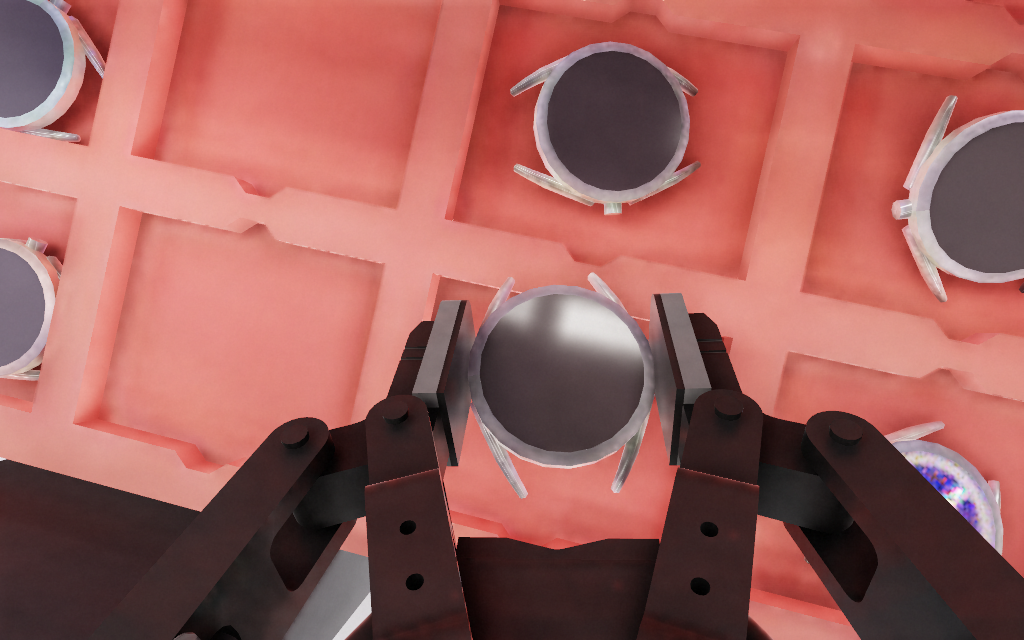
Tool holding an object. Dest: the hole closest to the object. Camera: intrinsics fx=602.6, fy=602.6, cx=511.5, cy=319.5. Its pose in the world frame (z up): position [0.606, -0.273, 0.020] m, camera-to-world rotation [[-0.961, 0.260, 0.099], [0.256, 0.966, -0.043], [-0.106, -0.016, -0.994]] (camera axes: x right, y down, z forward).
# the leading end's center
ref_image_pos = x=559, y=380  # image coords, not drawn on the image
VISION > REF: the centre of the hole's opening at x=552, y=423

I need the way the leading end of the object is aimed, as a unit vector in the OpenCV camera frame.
[0.01, 0.36, 0.93]

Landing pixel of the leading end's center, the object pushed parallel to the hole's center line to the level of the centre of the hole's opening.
x=561, y=374

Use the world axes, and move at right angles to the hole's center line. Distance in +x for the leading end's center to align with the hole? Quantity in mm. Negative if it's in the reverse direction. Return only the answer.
6

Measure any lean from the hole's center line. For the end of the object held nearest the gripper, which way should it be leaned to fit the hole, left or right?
left

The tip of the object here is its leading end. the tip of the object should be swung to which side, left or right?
right

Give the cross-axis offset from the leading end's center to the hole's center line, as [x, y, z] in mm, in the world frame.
[6.3, 13.5, 0.0]

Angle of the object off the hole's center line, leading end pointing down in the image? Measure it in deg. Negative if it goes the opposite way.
20.2

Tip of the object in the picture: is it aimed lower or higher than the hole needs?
lower

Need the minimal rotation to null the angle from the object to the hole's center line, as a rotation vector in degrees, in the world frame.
[-18, 10, 0]

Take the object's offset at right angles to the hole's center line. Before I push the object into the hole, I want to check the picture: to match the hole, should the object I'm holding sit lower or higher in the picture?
lower
